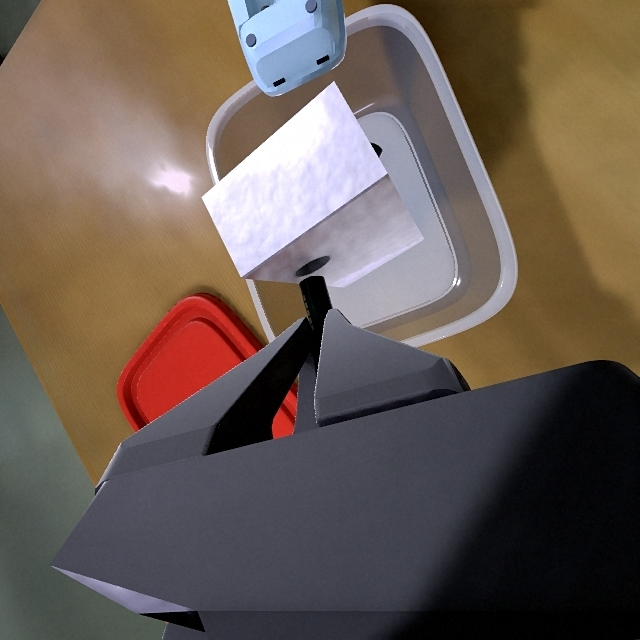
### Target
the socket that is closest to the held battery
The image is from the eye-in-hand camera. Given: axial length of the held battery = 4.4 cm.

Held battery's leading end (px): (310,277)
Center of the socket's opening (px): (312,266)
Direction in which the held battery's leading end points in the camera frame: [-0.26, -0.94, 0.21]
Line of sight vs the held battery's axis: 71°
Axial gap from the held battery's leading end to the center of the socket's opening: 3.3 mm
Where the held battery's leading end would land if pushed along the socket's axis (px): (306,270)
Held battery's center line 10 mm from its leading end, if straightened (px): (322,300)
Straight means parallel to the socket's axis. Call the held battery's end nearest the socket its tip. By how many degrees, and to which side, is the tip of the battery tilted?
11° to the right
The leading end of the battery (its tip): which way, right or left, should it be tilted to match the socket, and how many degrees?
Left, 11°
